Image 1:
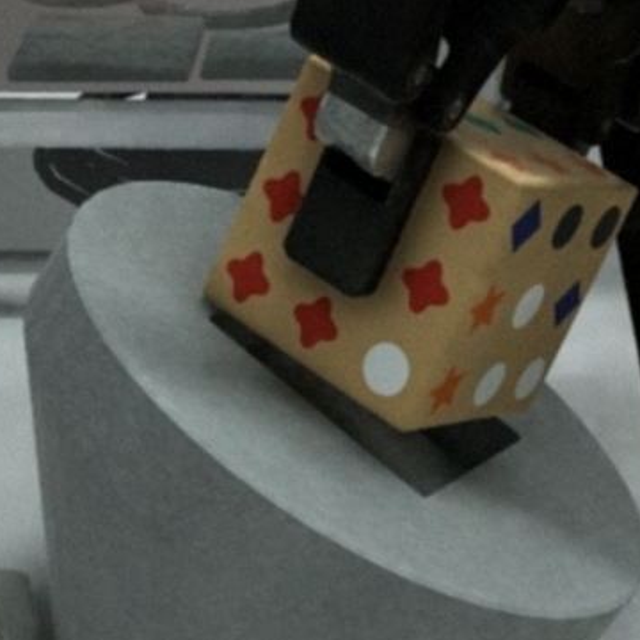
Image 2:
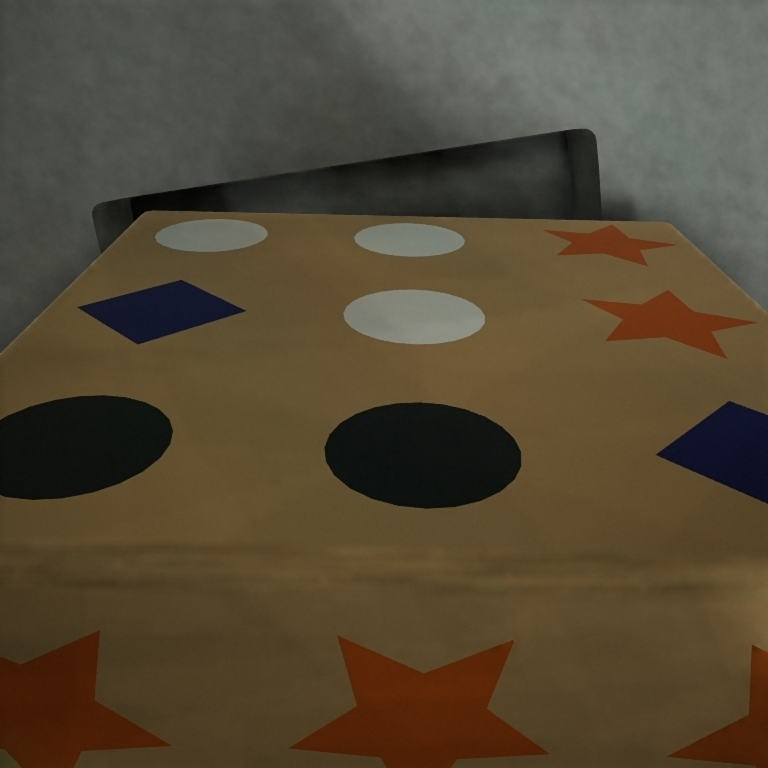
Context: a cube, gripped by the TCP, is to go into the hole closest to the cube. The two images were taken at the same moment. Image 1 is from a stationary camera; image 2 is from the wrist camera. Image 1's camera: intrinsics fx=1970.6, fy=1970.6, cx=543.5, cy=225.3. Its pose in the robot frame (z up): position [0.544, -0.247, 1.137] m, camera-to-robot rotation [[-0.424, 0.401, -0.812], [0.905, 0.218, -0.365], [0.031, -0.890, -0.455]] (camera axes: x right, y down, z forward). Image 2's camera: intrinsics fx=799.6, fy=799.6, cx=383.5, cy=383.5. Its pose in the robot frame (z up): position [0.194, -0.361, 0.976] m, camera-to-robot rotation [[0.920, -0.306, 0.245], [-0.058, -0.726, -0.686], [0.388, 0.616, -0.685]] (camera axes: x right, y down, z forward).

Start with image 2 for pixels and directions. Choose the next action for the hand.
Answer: Tilt the cube's rear end 9° toward the viewer, pivoting on its leading end. Turn it 10° anticlockwise, as seen from its rear end. Shift the cube 2.7 mm to the left and 3.0 mm toward the viewer. Then guide it straight in.
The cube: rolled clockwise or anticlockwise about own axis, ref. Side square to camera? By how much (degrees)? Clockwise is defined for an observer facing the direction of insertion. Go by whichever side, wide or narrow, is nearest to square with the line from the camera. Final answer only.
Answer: Clockwise, 2°
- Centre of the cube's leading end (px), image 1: (369, 355)
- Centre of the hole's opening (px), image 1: (372, 380)
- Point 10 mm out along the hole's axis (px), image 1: (396, 346)
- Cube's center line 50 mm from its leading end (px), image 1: (465, 155)
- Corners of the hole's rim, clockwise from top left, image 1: (205, 317), (328, 279), (523, 438), (424, 499)
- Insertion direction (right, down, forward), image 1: [-0.55, 0.79, 0.28]
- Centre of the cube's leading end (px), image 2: (399, 440)
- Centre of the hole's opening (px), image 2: (377, 404)
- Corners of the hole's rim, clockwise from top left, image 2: (87, 203), (596, 125), (624, 576), (198, 632)
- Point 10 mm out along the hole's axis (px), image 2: (376, 433)
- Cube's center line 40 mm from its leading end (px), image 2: (403, 701)
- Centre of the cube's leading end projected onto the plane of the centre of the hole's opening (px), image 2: (398, 425)
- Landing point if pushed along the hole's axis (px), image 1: (357, 373)
